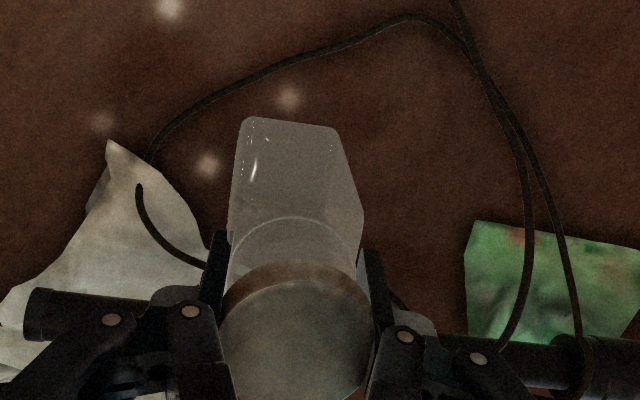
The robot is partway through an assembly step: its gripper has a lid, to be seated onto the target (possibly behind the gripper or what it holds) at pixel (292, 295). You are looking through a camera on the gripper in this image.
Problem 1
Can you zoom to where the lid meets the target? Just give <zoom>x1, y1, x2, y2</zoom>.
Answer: <zoom>170, 140, 430, 400</zoom>
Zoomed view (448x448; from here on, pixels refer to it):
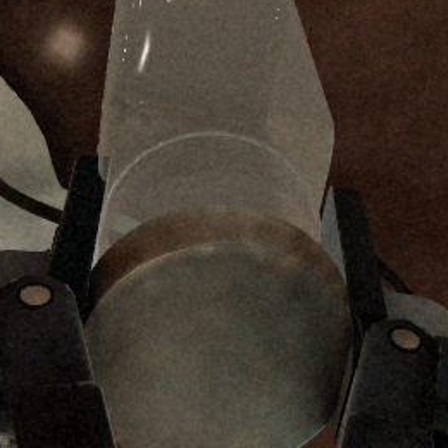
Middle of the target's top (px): (211, 267)
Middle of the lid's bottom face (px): (214, 324)
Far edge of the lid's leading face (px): (216, 434)
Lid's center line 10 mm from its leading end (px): (215, 362)
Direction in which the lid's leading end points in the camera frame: [-0.06, -0.40, 0.91]
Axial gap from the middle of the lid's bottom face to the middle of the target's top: 5.0 mm
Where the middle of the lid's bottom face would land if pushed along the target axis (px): (213, 307)
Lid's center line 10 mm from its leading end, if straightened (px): (214, 362)
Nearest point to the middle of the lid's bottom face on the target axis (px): (212, 284)
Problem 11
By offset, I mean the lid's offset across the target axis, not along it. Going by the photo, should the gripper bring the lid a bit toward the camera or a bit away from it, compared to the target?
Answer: A bit toward the camera, 7.7 mm.
